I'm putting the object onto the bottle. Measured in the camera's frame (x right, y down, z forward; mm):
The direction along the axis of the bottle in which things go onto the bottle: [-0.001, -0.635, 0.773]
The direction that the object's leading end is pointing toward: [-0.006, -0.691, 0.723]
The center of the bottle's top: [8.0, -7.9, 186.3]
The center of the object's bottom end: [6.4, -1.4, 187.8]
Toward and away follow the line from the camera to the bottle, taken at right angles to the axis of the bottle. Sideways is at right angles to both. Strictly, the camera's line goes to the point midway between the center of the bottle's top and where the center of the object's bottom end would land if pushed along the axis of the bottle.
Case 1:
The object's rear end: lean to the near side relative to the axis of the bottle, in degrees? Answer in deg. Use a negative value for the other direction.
-4
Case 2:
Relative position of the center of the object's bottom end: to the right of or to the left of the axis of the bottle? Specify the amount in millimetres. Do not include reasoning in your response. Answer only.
left, 2.1 mm
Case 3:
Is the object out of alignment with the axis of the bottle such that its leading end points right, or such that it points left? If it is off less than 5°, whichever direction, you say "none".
none
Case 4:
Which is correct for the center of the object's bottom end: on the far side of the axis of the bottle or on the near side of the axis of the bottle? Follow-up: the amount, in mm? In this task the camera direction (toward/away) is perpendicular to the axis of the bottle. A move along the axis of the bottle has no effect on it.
far side, 5.8 mm
